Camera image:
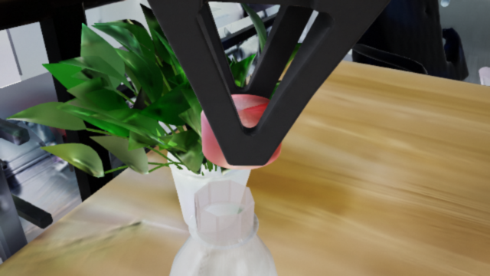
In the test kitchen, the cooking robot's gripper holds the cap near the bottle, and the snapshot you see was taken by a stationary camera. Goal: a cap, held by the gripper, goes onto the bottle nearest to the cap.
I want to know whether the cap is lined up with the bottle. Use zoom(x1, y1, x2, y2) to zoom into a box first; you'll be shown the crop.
zoom(130, 90, 290, 250)
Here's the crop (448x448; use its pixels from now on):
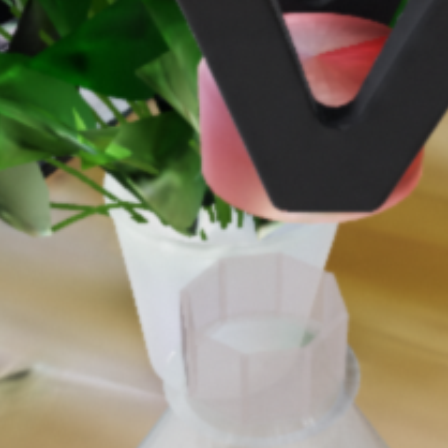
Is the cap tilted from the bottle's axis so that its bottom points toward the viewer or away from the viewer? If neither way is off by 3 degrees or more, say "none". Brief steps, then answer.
Bottom at (312, 160)
10 mm back along its center line: (314, 101)
If it were straight, that would be at (314, 101)
The difference has a component of 0.1 px away from the viewer
At about 3.39 px/mm, that's 0.1 / 3.39 = 0.0 mm
Its top leans asin(0.0 / 10) = 0° that way
Answer: none
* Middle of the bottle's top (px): (262, 302)
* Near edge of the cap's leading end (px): (313, 225)
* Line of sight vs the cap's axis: 58 degrees
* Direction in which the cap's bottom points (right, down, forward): [-0.03, 0.86, 0.51]
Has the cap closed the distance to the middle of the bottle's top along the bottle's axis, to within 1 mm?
No
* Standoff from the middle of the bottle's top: 26.0 mm
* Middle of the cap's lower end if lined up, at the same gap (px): (264, 162)
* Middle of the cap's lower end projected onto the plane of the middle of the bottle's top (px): (307, 299)
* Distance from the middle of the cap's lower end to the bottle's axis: 7.1 mm
